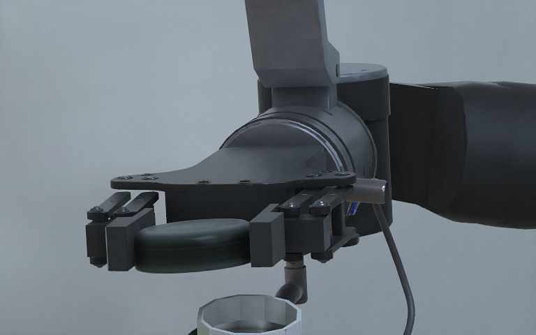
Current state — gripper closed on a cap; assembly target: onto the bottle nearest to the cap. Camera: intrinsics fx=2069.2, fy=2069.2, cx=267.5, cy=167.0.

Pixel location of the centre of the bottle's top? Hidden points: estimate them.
(249,314)
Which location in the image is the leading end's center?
(197,263)
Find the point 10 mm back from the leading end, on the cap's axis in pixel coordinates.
(194,234)
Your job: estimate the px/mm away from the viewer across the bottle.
1.2
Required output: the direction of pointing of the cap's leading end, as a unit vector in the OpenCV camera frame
[0.09, 0.99, 0.09]
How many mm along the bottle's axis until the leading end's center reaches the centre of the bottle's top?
17 mm
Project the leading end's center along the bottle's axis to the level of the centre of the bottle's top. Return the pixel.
(197,310)
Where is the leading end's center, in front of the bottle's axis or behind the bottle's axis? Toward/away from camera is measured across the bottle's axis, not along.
Behind
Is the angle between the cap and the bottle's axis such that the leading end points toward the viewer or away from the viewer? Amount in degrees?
14° toward
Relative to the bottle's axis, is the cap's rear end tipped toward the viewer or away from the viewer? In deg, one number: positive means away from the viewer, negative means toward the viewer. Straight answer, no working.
14
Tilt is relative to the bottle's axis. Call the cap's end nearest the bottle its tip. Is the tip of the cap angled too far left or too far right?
Too far right
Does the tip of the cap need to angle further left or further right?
Further left
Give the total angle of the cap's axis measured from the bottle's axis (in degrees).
14
